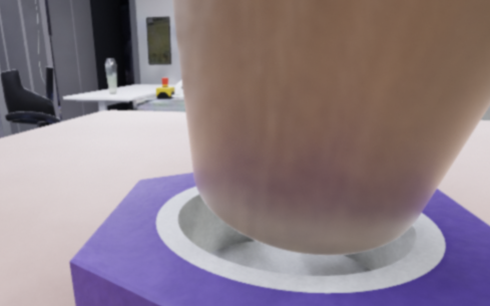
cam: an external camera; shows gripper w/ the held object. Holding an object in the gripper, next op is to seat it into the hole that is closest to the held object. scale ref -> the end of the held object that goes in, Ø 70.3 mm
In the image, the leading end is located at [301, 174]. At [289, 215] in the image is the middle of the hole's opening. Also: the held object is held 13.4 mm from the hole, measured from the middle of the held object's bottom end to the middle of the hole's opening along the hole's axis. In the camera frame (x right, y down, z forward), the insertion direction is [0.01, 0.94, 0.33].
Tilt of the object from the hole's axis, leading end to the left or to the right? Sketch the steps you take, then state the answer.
Leading end at [301, 174]
30 mm back along its center line: [320, 82]
If it were straight, that would be at [309, 72]
The difference has a component of 10.5 px to the right
At about 3.86 px/mm, that's 10.5 / 3.86 = 2.7 mm
Its back end leans asin(2.7 / 30) = 5° that way, so its leading end points to the left
Final answer: Left
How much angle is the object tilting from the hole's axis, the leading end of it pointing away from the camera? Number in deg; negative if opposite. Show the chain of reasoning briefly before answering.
If it were straight, the object would be seen about 73° from end-on
It's seen about 53° from end-on
Its back end leans 73 - 53 = 20° nearer to the camera, so its leading end points further from the camera
Final answer: 20
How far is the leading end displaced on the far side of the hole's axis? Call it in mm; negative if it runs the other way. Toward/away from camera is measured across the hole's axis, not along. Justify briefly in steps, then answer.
Leading end at [301, 174], hole at [289, 215]
Gap along the axis ≈ 13.4 mm
Pushed straight in, it lands at [298, 214]
Its miss has a component of 1.6 px further from the camera
Scale that way ≈ 1.21 px/mm
Offset = 1.6 / 1.21 = 1.3 mm
Final answer: 1.3
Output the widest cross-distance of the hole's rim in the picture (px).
238 px
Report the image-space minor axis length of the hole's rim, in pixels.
93 px
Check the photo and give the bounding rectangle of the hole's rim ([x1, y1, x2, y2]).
[178, 180, 415, 275]
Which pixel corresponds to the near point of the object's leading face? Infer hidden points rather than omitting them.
[292, 255]
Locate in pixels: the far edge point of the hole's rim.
[293, 181]
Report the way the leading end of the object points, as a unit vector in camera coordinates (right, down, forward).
[0.02, 0.76, 0.65]
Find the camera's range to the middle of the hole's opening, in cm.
12.6 cm
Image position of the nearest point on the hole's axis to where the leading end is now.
[292, 175]
